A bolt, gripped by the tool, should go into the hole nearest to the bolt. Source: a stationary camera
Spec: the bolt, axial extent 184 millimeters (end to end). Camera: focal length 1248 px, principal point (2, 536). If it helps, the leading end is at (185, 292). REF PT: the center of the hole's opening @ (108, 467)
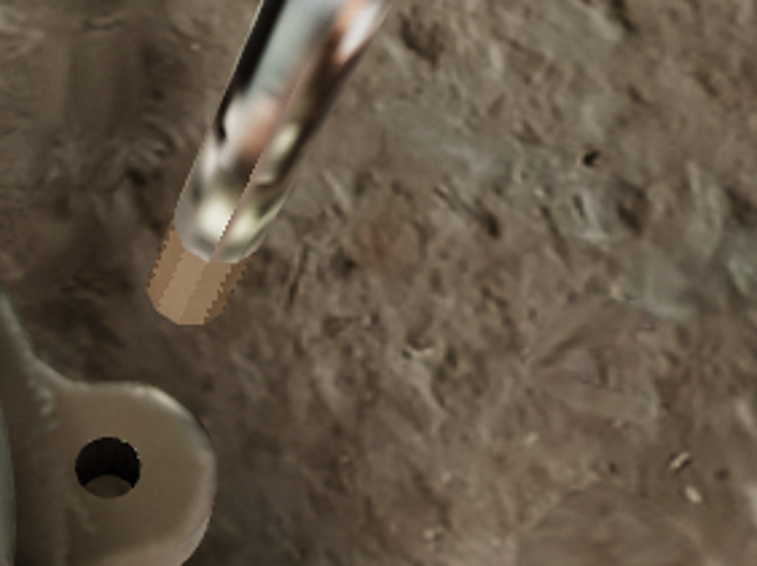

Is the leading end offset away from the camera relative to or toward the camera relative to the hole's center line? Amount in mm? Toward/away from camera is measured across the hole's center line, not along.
toward, 1.0 mm
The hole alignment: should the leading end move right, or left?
left
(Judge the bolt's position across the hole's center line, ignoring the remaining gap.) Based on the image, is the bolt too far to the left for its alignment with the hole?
No
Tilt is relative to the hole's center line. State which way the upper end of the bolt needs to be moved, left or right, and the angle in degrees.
Left, 10 degrees
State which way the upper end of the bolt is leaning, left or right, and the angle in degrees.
Right, 10 degrees
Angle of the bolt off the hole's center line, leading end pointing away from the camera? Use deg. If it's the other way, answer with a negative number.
-3
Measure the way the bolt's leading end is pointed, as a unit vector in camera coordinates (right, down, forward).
[-0.11, 0.33, 0.94]
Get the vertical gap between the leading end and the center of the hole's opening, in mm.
34.9 mm
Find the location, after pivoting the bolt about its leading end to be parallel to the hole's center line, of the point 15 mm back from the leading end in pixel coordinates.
(203, 152)
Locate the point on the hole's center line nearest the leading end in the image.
(111, 275)
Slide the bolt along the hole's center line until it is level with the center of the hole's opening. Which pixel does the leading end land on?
(160, 481)
